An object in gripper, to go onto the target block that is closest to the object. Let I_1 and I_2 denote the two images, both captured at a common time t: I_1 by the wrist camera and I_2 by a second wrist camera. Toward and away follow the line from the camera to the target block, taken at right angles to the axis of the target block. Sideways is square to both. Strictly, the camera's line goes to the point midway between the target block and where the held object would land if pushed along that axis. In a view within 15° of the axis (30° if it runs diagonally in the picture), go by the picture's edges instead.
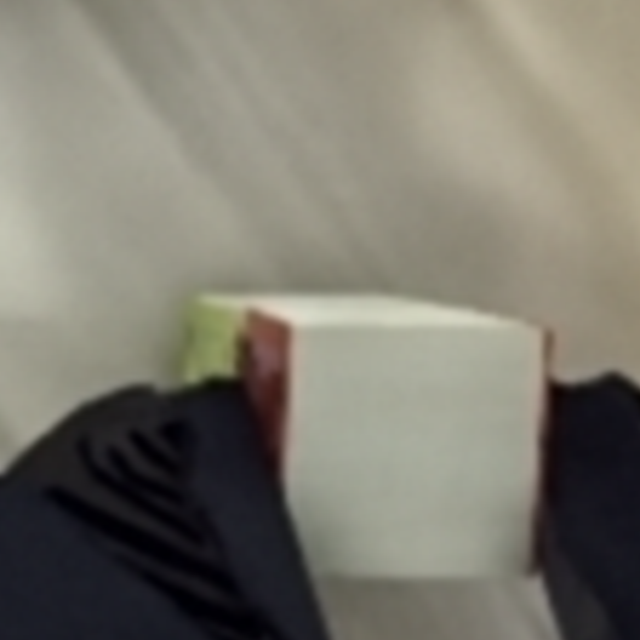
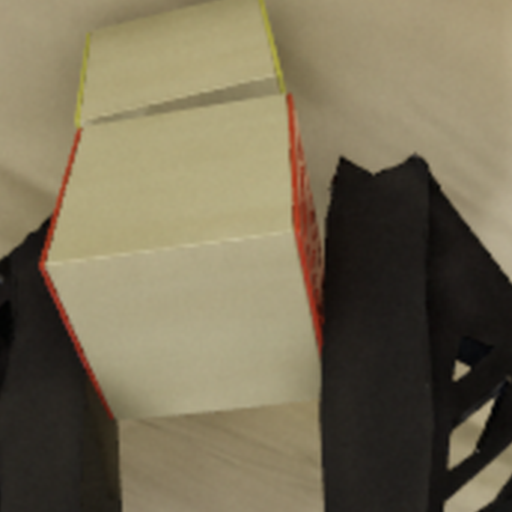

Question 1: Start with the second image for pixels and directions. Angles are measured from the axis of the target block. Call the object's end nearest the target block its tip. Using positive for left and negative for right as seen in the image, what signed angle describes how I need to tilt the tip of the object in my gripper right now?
6°
